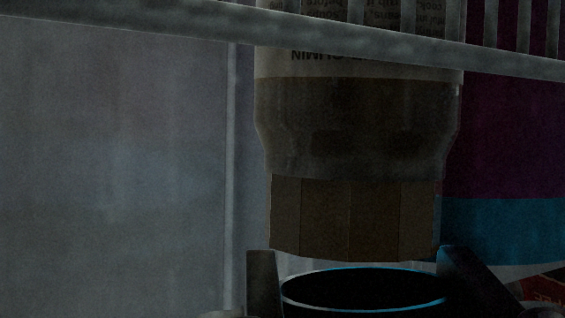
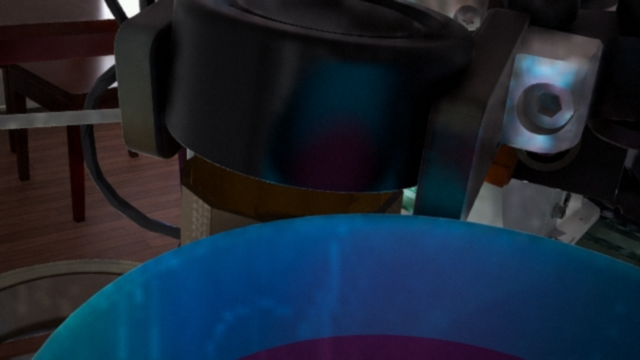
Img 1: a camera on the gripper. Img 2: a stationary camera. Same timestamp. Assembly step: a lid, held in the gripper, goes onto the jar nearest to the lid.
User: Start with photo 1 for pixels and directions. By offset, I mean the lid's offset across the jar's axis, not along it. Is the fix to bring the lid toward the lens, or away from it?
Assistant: Toward the lens, 8.5 mm.

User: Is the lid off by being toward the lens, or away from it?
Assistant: Away from the lens, 8.5 mm.

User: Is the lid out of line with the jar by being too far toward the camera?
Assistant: No

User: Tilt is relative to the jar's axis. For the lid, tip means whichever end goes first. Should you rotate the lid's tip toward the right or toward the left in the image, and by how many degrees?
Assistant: Toward the right, 4°

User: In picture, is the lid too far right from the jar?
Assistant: Yes

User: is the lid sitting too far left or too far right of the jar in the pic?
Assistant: too far right

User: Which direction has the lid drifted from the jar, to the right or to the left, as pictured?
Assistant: It has drifted to the right.
